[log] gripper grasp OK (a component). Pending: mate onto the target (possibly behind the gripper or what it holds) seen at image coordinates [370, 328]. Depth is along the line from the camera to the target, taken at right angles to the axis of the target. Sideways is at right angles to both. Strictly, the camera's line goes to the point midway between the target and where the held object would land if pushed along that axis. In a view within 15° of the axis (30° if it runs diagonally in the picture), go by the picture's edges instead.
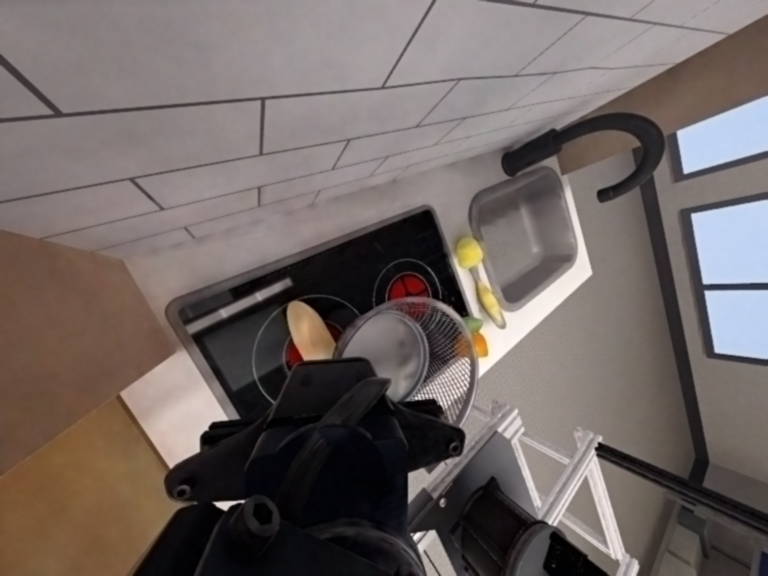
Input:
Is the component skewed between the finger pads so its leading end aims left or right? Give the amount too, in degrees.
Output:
Left, 12°
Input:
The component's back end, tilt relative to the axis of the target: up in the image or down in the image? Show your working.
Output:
Leading end at (382,359)
50 mm back along its center line: (413,383)
If it were straight, that would be at (417,378)
The difference has a component of 6.2 px down in the image
At about 1.64 px/mm, that's 6.2 / 1.64 = 3.8 mm
Its back end leans asin(3.8 / 50) = 4° that way, so its leading end points up in the image
Answer: Down
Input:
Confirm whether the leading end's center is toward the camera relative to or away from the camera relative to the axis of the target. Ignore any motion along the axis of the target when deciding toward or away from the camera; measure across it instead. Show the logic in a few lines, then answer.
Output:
Leading end at (382,359), target at (370,328)
Gap along the axis ≈ 51.7 mm
Pushed straight on, it lands at (358,347)
Its miss has a component of 3.3 px toward the camera
Scale that way ≈ 0.89 px/mm
Offset = 3.3 / 0.89 = 3.7 mm
Answer: Toward
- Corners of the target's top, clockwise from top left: (173,308), (430,207), (478,339), (286,495)
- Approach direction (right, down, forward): [-0.46, 0.03, 0.89]
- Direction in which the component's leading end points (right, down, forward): [-0.41, -0.03, 0.91]
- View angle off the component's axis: 30°
